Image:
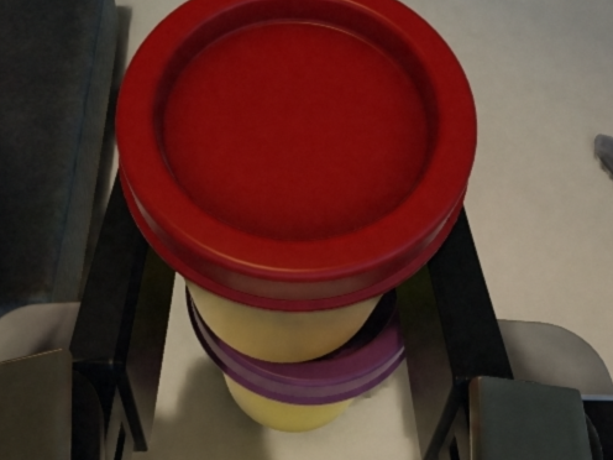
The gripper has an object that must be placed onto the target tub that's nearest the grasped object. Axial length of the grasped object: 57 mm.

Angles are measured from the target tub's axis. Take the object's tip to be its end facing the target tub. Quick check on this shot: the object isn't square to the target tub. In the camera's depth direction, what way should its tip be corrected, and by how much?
Toward the camera, 7°
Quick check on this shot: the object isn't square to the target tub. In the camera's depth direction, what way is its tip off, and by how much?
Away from the camera, 7°
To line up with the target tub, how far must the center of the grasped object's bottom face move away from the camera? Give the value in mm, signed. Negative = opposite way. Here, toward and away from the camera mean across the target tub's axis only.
+3
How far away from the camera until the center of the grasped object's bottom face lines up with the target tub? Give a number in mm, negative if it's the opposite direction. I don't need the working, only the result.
+3
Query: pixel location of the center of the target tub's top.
(307,263)
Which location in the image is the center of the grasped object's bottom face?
(284,266)
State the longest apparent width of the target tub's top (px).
242 px
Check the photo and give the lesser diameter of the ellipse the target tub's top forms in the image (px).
217 px
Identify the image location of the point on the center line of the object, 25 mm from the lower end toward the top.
(288,213)
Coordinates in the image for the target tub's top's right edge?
(428,280)
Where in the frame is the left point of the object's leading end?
(190,253)
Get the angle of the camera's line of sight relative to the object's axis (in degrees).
19°
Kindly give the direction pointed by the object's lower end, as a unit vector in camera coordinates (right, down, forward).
[0.00, 0.49, 0.87]
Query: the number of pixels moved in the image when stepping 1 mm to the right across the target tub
5.1
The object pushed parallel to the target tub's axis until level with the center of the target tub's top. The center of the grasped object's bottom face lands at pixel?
(283,275)
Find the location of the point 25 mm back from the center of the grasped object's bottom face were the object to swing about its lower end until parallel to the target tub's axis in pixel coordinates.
(290,195)
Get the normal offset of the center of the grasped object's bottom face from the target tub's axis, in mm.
5 mm
